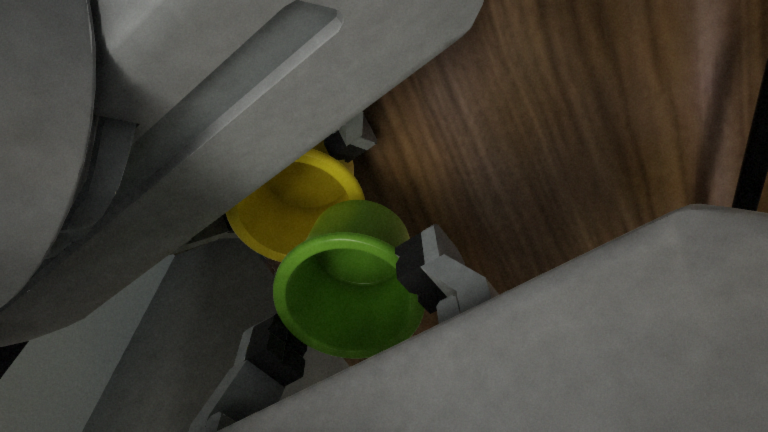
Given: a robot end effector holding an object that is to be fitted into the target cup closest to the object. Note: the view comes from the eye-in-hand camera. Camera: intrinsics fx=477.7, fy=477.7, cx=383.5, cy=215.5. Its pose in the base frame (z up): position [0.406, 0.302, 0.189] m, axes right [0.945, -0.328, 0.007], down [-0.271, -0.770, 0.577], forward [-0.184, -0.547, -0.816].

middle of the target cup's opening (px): (295, 212)
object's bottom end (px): (360, 243)
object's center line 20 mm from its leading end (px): (354, 272)
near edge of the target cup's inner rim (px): (299, 162)
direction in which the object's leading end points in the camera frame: [0.07, -0.47, 0.88]
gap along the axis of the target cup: 4 mm
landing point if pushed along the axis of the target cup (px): (360, 237)
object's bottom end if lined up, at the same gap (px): (293, 219)

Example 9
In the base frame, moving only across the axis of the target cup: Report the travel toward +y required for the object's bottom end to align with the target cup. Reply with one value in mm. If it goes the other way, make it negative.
20

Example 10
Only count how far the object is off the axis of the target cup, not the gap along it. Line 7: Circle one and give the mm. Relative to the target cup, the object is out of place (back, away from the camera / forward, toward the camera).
Back, away from the camera, 7 mm

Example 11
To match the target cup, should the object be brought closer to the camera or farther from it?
Closer

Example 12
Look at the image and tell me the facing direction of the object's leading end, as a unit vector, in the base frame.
[0.03, -0.14, -0.99]

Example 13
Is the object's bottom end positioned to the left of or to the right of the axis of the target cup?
right

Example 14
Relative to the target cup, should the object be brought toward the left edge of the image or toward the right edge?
It should be brought toward the left edge.

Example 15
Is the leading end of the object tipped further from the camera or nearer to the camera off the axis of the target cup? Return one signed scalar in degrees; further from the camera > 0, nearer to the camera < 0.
6

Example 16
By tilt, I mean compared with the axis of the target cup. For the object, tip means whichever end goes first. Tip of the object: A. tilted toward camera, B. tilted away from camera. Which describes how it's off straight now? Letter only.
B

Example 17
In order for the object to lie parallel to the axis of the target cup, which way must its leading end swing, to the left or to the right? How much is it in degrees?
left, 5 degrees

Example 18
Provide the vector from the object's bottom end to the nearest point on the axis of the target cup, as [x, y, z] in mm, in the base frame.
[-19.8, 19.8, 0.0]
